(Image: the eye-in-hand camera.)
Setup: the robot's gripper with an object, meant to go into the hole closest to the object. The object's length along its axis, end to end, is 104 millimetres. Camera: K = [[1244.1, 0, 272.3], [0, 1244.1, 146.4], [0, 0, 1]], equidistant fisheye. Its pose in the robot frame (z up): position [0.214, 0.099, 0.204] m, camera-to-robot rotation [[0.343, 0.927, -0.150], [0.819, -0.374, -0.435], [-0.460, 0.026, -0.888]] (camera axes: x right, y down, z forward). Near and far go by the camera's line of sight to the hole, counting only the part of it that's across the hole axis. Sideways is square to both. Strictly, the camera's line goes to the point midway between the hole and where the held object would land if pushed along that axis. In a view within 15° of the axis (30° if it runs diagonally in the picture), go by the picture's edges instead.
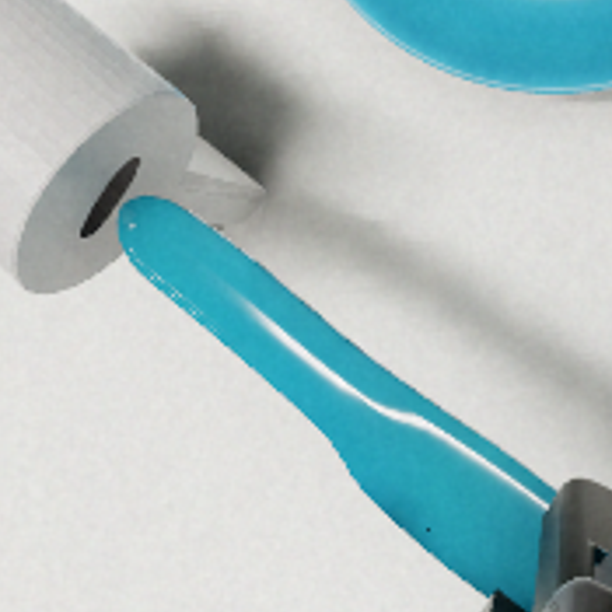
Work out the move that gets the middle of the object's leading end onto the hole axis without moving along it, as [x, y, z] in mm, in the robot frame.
[0.1, -0.2, -0.3]
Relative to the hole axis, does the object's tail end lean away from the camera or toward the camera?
Toward
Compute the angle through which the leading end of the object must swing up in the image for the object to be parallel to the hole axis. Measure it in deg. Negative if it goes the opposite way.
1
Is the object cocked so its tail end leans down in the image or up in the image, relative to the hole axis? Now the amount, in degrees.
1° up
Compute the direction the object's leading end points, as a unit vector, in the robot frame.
[-0.80, -0.59, -0.10]
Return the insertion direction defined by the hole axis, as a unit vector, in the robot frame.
[-0.84, -0.54, 0.00]
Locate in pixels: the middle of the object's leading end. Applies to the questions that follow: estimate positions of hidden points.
(124, 209)
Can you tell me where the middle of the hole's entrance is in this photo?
(110, 198)
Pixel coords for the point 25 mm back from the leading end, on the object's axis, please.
(244, 309)
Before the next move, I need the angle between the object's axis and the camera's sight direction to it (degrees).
59
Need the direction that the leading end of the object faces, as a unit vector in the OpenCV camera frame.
[-0.71, -0.53, 0.46]
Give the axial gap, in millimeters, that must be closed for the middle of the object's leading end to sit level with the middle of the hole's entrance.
3.0 mm
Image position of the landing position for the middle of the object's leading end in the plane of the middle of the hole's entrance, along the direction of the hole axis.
(109, 196)
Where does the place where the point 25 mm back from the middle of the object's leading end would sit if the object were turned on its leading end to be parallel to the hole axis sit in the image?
(247, 316)
